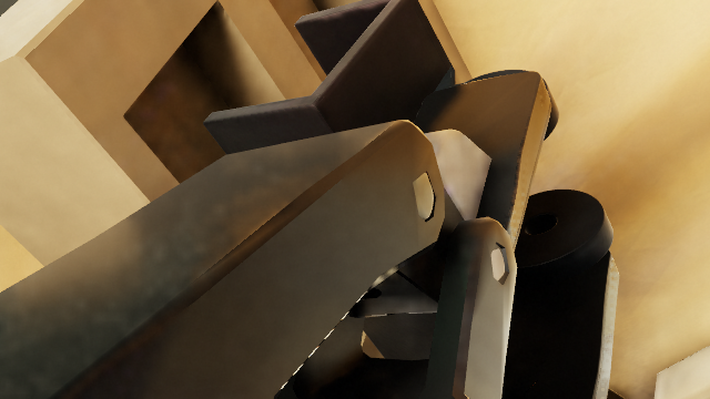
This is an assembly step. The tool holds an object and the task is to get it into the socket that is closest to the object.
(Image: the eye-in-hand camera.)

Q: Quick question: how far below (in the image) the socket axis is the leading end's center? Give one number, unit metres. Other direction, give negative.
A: 0.0026

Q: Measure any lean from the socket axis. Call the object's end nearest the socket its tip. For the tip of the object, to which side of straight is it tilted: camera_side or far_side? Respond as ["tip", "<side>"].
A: ["tip", "far_side"]

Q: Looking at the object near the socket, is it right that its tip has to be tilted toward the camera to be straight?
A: Yes

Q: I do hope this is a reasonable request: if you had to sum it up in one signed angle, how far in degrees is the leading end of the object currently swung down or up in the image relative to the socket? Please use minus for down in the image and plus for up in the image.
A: +8°

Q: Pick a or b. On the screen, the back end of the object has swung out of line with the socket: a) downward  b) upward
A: a

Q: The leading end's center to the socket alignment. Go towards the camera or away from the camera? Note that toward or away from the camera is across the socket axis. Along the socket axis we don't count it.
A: towards

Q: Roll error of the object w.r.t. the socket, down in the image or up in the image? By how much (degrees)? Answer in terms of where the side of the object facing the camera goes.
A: 1 degree up
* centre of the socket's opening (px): (285, 200)
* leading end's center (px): (345, 199)
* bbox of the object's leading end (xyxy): [201, 15, 449, 365]
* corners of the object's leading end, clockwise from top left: (300, 15), (449, 254), (386, 365), (201, 123)
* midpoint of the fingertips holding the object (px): (527, 180)
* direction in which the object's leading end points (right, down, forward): [-0.73, 0.02, 0.69]
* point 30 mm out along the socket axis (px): (406, 173)
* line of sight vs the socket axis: 53 degrees
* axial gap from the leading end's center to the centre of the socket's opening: 0.0056 m
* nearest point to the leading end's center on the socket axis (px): (306, 196)
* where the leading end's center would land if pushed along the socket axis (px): (325, 204)
